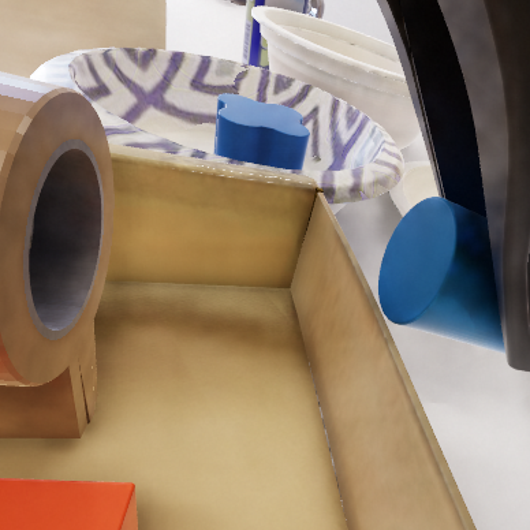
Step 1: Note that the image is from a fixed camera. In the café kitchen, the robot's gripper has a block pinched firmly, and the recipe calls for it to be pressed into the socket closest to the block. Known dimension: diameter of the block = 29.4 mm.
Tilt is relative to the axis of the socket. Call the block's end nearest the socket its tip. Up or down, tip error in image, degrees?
Up 9.0°
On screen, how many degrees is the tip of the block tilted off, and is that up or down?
9.0°, up
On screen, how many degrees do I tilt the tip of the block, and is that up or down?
9.0°, down
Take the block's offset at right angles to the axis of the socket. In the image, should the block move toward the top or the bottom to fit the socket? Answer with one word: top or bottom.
bottom
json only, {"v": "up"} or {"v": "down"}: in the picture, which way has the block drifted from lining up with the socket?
{"v": "up"}
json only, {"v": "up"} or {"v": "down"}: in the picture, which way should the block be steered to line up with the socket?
{"v": "down"}
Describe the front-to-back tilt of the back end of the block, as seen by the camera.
Leaning away from the camera
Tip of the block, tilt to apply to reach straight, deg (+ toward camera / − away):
-6.9°
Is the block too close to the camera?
No.
